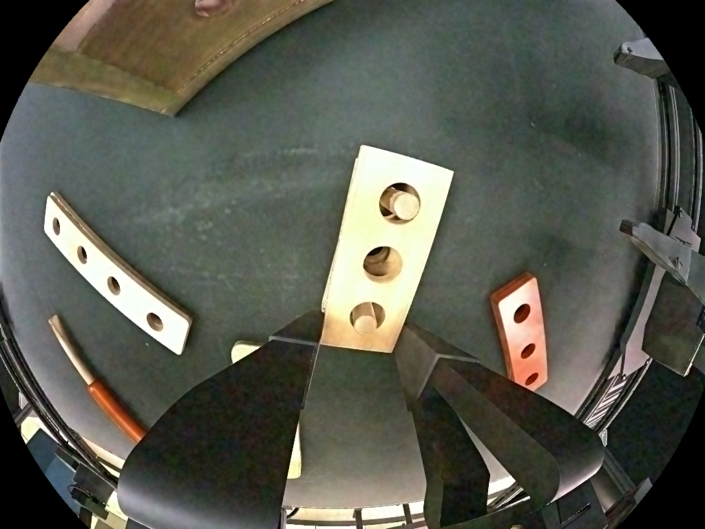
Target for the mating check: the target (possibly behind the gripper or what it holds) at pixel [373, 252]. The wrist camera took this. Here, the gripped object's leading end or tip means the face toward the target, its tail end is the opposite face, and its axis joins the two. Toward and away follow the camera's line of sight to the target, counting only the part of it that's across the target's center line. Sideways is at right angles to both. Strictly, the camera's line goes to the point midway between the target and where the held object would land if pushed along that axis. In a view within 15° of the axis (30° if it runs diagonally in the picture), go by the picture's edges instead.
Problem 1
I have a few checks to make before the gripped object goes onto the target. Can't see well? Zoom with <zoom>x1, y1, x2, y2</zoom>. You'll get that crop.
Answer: <zoom>180, 70, 530, 420</zoom>
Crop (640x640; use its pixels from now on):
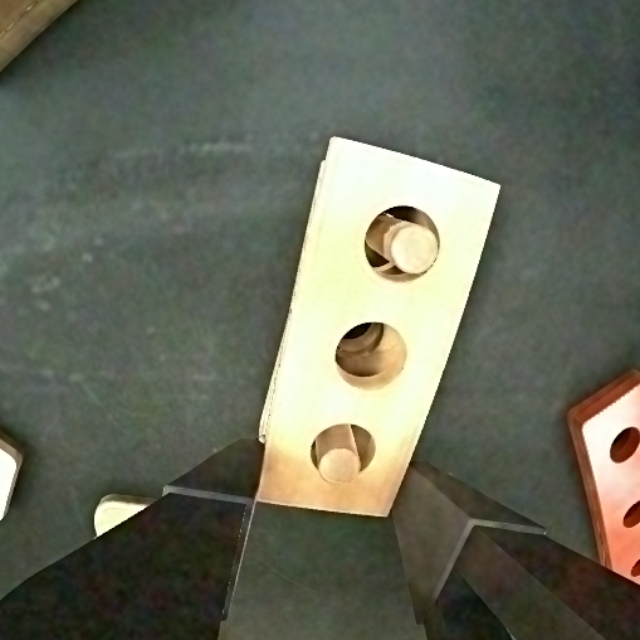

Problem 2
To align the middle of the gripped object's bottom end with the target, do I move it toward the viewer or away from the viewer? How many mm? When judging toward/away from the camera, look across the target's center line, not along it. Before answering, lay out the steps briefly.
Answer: Leading end at [363, 348], target at [353, 332]
Gap along the axis ≈ 17.0 mm
Pushed straight on, it lands at [350, 323]
Its miss has a component of 8.7 px toward the viewer
Scale that way ≈ 4.41 px/mm
Offset = 8.7 / 4.41 = 2.0 mm
Answer: away, 2.0 mm

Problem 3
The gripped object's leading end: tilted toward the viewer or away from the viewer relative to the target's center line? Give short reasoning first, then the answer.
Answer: If it were straight, the gripped object would be seen about 21° from end-on
It's seen about 25° from end-on
Its tail end leans 25 - 21 = 4° away from the viewer, so its leading end points toward the viewer
Answer: toward

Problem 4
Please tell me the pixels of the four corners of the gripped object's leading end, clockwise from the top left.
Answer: [330, 138], [488, 183], [383, 501], [255, 486]

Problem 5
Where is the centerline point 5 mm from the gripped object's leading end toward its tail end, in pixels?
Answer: [368, 359]

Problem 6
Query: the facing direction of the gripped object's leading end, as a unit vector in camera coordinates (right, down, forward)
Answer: [-0.07, -0.39, 0.92]
